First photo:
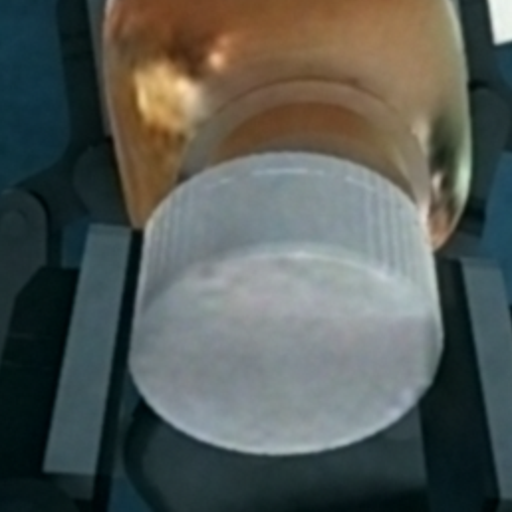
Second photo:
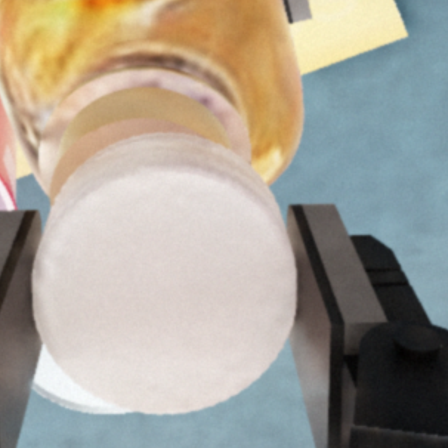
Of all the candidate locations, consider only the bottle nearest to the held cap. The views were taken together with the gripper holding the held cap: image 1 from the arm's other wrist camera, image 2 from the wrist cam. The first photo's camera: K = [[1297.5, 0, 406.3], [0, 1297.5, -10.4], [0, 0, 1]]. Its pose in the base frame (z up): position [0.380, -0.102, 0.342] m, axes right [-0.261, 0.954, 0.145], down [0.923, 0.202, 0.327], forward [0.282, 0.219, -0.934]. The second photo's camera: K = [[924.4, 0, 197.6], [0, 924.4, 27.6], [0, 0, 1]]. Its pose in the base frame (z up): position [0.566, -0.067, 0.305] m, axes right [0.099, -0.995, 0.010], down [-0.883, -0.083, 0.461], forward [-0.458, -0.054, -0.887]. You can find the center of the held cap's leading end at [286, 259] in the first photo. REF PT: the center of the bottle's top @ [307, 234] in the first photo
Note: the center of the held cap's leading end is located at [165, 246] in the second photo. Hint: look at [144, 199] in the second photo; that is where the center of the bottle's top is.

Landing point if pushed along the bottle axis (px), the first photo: [282, 222]

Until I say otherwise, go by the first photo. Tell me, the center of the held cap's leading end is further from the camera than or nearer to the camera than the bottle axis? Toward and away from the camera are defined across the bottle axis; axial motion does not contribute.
Nearer

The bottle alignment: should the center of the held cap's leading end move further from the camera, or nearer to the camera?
Further

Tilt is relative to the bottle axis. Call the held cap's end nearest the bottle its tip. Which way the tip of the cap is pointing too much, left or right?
It points too much to the right.

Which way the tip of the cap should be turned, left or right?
It should be turned to the left.
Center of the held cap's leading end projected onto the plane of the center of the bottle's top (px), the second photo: [166, 207]
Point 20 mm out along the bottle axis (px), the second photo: [138, 282]
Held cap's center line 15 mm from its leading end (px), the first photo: [286, 349]

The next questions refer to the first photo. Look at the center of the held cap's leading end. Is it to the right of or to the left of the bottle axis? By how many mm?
Left, 3.2 mm

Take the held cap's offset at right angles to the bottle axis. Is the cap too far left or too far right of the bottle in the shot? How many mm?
Left, 3.2 mm
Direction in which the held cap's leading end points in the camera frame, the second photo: [-0.03, -0.20, 0.98]
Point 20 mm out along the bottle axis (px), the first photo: [319, 314]

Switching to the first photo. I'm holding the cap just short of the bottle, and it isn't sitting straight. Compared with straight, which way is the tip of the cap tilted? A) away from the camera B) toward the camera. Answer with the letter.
B

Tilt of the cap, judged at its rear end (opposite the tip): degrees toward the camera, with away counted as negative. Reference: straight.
-15°
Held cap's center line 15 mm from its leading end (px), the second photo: [165, 291]
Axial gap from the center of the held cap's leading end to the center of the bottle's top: 10.1 mm

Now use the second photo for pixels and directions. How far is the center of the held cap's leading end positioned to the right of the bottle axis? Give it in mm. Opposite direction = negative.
+3.9

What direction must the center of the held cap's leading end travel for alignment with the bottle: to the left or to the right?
Left
